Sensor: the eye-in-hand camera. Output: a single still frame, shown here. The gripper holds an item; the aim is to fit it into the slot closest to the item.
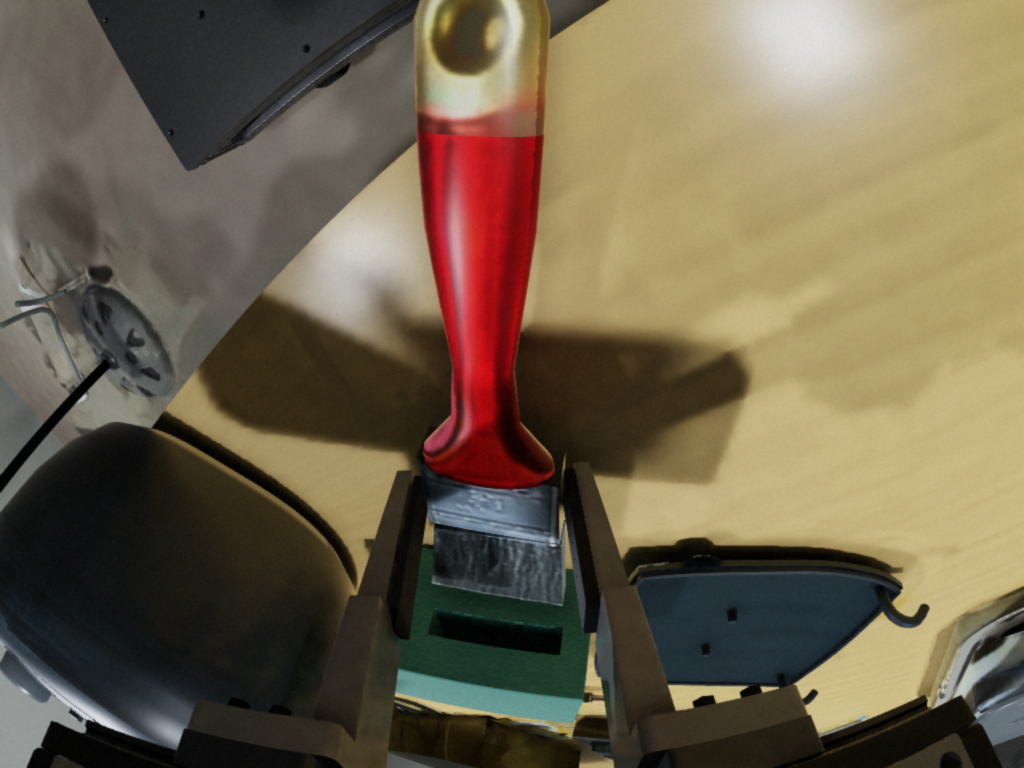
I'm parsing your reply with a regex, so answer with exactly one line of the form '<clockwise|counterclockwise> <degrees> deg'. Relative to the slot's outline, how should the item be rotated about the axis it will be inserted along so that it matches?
counterclockwise 2 deg
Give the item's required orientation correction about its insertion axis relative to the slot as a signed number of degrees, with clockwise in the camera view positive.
-2°
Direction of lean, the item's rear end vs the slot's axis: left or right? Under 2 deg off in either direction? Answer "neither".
neither
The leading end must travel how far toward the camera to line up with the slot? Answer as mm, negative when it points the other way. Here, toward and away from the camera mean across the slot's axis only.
11
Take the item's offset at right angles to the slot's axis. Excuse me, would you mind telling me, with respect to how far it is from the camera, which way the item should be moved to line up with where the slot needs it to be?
Nearer the camera
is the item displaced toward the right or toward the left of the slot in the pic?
toward the right
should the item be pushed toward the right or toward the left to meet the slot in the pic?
toward the left
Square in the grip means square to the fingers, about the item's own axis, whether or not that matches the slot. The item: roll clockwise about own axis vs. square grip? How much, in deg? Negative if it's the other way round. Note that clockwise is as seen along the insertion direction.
13
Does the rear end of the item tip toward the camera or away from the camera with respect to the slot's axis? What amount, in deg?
0 deg
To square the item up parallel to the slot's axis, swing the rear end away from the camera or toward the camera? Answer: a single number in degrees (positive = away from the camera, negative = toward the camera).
0
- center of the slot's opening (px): (495, 632)
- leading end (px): (498, 585)
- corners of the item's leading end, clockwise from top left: (438, 562), (565, 584), (562, 606), (431, 583)
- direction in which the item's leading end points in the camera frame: [0.02, 0.76, 0.65]
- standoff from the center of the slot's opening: 18 mm
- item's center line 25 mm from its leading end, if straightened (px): (495, 550)
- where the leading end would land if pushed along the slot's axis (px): (500, 605)
